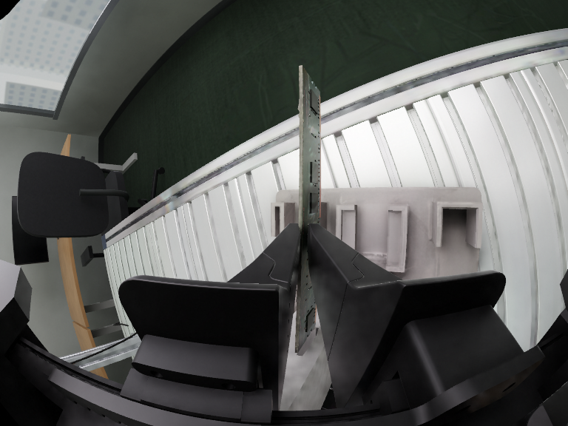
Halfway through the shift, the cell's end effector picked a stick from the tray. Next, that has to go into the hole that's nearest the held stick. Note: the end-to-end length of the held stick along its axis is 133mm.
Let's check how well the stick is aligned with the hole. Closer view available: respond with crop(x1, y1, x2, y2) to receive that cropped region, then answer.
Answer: crop(150, 80, 490, 420)
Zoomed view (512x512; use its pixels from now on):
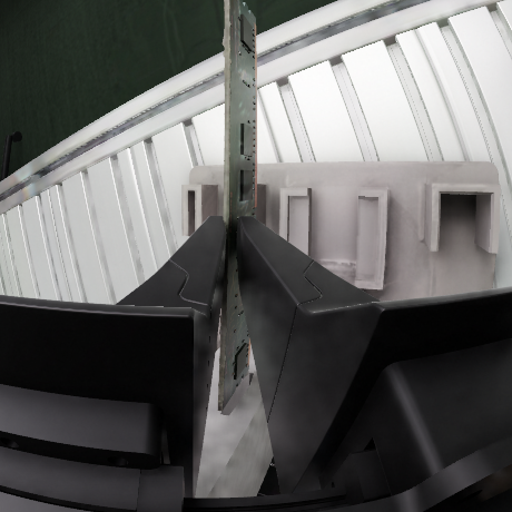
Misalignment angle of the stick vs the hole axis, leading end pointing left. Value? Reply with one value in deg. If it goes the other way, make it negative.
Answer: 0.6
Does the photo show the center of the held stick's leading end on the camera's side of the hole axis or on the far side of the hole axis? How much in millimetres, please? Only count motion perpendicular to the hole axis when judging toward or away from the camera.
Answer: Far side, 2 mm
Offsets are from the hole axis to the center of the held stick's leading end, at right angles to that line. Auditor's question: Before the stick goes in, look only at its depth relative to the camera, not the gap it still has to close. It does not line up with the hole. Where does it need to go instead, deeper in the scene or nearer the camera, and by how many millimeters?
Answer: Nearer the camera, 2 mm
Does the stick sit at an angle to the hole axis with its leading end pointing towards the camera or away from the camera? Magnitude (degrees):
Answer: Away, 1.8 deg
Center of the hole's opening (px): [239, 392]
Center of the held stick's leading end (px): [235, 388]
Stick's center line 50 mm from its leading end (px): [241, 251]
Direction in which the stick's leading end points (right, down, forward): [-0.01, 1.00, 0.05]
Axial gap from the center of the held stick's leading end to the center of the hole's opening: 1 mm
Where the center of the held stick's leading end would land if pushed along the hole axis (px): [235, 389]
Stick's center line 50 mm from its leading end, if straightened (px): [239, 250]
